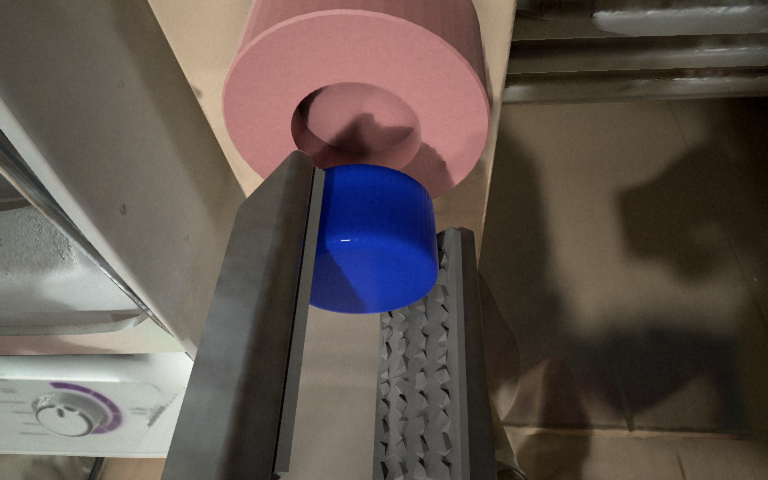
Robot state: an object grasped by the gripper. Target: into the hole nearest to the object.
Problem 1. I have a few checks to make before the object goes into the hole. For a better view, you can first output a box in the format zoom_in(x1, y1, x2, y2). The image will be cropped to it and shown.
zoom_in(170, 0, 490, 320)
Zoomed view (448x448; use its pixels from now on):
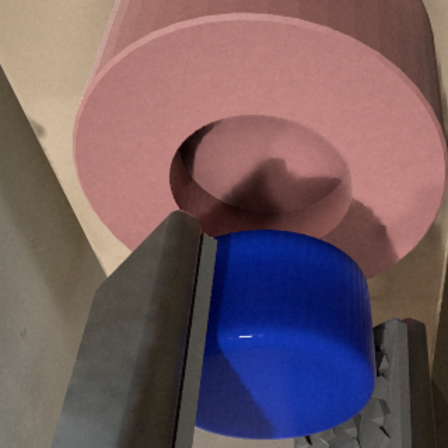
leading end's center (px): [265, 299]
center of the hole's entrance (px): [261, 190]
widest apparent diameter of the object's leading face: 207 px
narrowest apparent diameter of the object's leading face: 125 px
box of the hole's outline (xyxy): [169, 114, 352, 250]
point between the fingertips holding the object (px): [264, 311]
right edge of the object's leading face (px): [367, 303]
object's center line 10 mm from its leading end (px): [265, 355]
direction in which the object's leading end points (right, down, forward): [-0.03, -0.83, 0.55]
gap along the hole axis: 25.4 mm
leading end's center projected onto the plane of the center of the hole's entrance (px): [275, 182]
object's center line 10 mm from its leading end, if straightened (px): [261, 355]

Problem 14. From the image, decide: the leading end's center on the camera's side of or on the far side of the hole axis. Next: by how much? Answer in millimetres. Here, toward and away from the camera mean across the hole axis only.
2.2 mm to the camera's side

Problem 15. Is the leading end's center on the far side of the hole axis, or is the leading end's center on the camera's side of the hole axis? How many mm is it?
2.2 mm to the camera's side

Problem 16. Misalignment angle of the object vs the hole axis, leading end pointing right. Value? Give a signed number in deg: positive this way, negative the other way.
-4

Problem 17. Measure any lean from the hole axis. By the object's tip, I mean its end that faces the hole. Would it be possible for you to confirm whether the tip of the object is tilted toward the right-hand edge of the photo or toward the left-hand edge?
It is tilted toward the left-hand edge.
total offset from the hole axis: 3.3 mm
